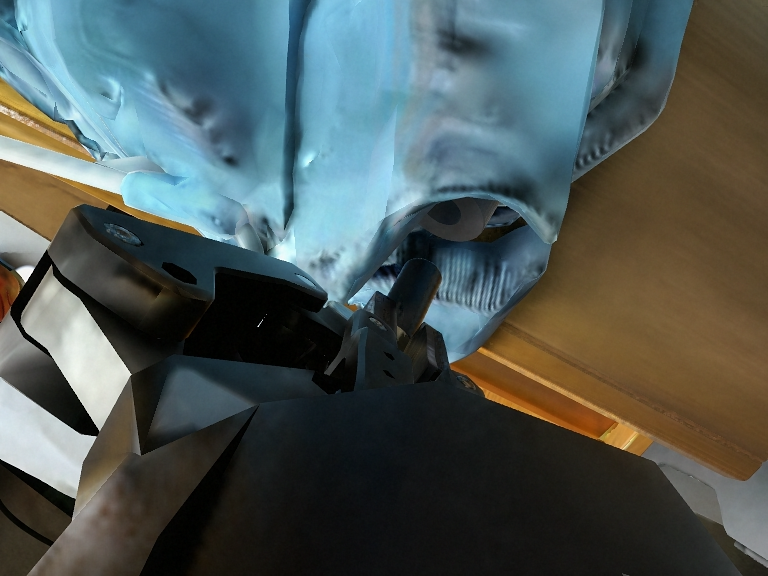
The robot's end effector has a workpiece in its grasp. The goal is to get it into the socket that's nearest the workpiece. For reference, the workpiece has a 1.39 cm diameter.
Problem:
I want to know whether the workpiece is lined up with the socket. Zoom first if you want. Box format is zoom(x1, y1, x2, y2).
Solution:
zoom(320, 140, 550, 370)
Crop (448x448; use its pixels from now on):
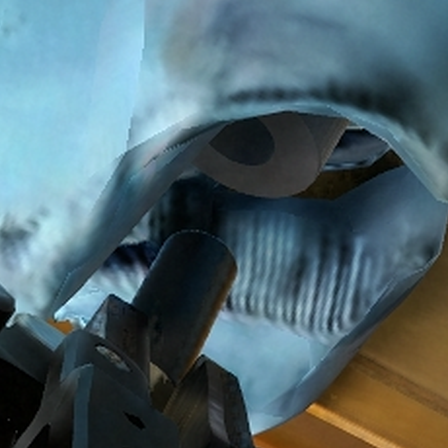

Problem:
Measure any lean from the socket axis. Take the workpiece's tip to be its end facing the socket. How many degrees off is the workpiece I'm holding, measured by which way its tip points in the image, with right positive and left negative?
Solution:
-2.9°

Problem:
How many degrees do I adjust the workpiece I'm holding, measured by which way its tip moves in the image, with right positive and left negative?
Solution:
2.9°

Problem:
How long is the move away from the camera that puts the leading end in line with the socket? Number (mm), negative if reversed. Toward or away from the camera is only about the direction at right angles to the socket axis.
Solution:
2.7

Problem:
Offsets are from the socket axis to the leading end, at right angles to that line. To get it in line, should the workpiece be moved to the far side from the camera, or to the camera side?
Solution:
To the far side from the camera, 2.7 mm.

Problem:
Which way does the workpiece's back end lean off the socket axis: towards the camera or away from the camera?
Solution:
Towards

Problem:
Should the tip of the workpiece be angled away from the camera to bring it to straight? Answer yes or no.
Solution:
no
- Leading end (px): (201, 259)
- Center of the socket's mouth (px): (236, 134)
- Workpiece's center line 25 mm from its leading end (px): (150, 356)
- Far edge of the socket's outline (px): (223, 155)
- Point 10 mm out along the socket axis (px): (211, 172)
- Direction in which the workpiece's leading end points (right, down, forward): [0.37, -0.64, 0.67]
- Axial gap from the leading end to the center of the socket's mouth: 28.4 mm
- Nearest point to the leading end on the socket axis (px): (164, 244)
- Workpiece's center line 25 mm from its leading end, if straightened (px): (131, 370)
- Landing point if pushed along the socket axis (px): (271, 146)
